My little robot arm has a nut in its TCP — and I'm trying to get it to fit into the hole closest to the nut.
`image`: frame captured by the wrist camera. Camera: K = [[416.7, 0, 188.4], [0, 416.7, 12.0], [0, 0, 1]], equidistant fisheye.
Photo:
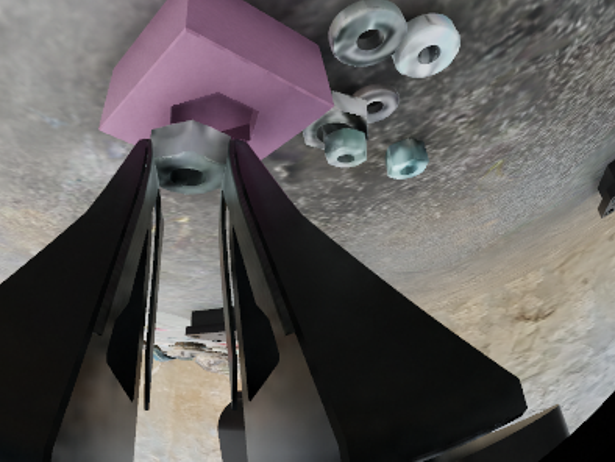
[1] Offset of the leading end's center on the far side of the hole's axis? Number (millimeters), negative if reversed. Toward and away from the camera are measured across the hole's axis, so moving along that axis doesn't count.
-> 0
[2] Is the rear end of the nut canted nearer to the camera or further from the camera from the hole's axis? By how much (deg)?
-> Further, 2°
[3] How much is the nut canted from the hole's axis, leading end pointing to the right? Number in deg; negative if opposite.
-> +1
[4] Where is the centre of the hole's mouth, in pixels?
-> (212, 124)
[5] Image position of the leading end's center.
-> (190, 142)
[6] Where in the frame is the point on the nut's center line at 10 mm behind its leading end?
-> (187, 177)
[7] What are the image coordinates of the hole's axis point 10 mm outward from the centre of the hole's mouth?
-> (212, 156)
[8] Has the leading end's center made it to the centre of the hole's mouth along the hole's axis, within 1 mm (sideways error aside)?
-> No
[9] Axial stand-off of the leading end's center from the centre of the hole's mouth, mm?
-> 6 mm
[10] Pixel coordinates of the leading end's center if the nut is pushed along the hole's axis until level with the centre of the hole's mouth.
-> (191, 124)
